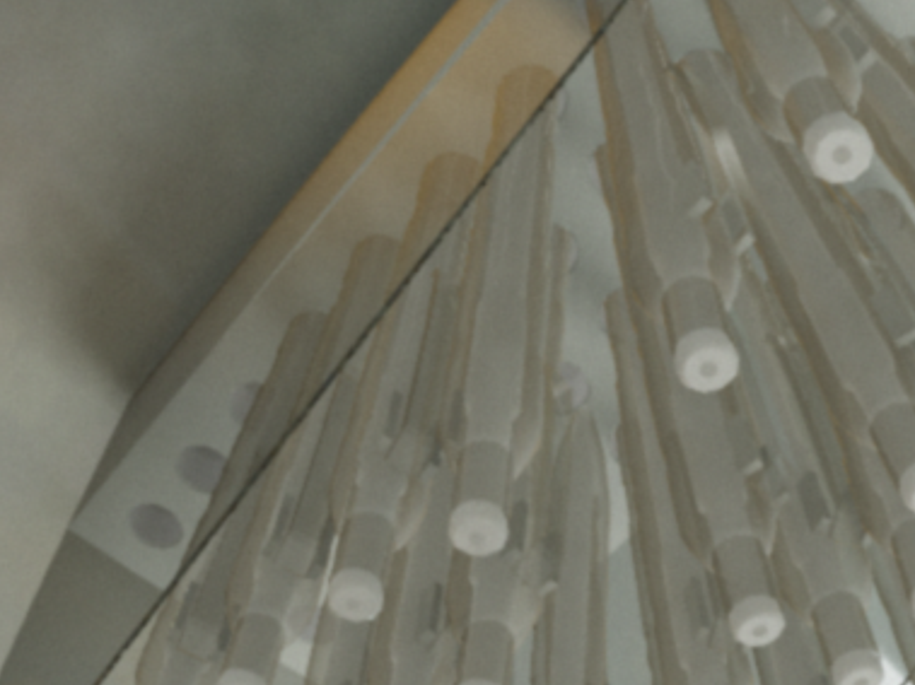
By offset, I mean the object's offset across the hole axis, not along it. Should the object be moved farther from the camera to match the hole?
Yes

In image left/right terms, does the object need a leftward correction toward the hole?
Yes

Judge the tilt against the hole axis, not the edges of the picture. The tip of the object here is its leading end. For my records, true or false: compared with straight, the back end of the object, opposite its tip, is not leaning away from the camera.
False

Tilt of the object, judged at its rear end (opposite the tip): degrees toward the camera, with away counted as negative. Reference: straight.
-9.4°

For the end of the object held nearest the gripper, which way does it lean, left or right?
left

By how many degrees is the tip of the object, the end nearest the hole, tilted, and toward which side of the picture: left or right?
2.6° to the right

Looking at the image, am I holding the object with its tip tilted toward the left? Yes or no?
No
